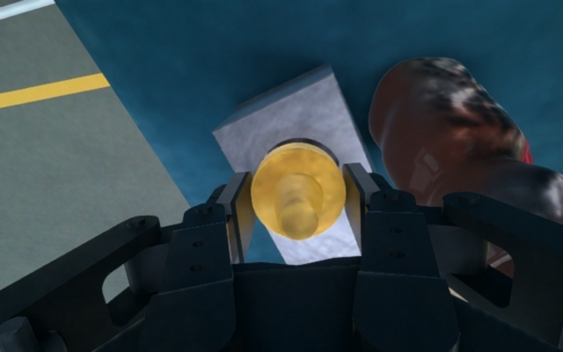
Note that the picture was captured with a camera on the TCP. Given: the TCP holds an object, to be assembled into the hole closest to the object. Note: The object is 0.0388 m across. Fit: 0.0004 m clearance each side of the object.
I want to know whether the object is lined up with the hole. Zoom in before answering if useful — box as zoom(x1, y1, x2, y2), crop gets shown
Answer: zoom(170, 70, 360, 260)
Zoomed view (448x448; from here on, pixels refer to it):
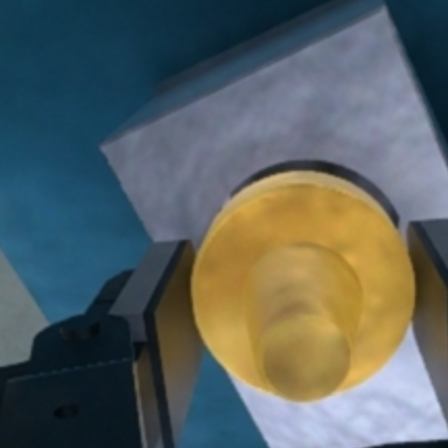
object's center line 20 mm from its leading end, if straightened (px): [294, 318]
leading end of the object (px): [301, 270]
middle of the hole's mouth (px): [307, 255]

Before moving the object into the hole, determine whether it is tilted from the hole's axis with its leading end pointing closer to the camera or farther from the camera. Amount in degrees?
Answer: 8° farther
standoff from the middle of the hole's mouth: 7.7 mm
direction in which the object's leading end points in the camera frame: [0.04, -0.25, 0.97]
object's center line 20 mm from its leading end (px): [302, 303]
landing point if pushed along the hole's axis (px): [304, 254]
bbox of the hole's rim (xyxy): [210, 160, 407, 342]
